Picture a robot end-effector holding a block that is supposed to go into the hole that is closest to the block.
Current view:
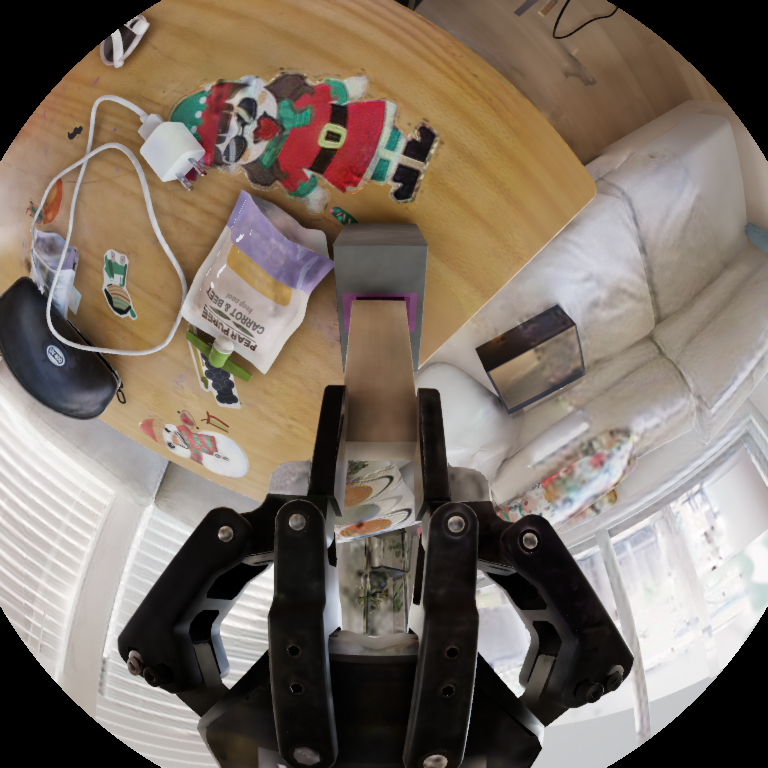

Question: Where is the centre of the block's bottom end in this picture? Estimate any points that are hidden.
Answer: (378, 311)
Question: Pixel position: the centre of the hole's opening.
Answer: (379, 313)
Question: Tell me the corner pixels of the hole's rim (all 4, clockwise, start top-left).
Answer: (349, 296), (410, 296), (408, 328), (351, 328)
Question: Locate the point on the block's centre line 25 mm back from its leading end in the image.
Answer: (378, 346)
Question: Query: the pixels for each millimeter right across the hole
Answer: 2.0
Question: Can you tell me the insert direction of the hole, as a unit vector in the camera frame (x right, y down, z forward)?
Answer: [-0.01, -0.65, 0.76]
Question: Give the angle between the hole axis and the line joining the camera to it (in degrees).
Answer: 27
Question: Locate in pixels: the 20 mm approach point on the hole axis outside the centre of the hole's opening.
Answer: (379, 334)
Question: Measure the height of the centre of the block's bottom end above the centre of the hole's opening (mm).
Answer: 2
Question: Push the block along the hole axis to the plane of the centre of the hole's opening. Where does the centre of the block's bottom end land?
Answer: (378, 309)
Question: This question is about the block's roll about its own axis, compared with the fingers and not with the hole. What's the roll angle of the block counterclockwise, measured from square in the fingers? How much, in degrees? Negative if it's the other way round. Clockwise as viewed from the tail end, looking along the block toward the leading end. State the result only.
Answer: -1
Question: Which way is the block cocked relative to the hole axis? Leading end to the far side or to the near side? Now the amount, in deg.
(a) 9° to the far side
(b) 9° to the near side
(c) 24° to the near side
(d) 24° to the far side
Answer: b
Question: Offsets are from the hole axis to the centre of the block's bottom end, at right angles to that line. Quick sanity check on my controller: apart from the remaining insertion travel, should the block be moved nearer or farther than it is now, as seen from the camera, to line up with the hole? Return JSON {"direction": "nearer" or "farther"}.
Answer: {"direction": "farther"}
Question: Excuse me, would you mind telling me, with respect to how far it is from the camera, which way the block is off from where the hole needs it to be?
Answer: Too near the camera
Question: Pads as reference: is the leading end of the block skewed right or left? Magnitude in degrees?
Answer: 2° left
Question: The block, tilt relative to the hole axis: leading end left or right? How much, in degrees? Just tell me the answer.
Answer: 1° left
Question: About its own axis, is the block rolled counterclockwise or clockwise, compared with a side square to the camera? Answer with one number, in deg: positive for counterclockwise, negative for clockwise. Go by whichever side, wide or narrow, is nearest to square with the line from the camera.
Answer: -1
